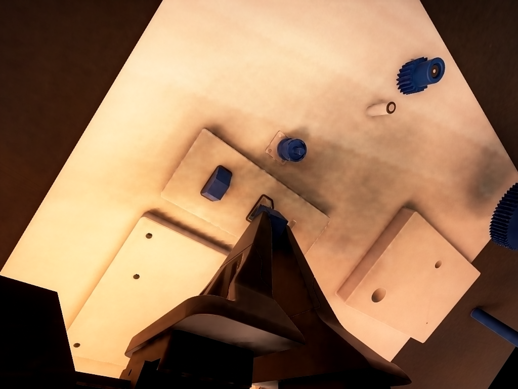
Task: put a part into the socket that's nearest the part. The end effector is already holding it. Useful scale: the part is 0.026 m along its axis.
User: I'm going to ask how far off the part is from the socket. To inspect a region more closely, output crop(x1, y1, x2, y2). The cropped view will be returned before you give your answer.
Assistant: crop(200, 170, 300, 270)
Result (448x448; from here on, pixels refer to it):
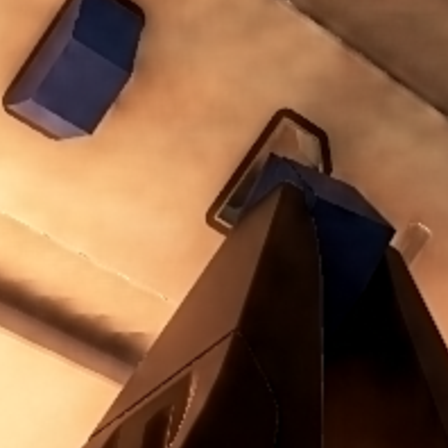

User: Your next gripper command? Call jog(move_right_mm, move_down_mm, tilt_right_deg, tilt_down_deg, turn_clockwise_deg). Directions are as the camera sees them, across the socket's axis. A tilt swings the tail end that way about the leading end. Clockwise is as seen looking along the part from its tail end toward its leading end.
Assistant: jog(2.3, -2.5, 0, 0, 0)

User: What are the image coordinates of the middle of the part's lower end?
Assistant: [268, 208]

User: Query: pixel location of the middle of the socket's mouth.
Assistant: [276, 184]

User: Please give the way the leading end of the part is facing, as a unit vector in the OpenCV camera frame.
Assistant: [-0.25, -0.27, 0.93]

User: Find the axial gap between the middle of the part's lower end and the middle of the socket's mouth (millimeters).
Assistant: 3.7 mm

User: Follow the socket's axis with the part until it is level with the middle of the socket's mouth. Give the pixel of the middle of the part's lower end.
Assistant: [262, 200]
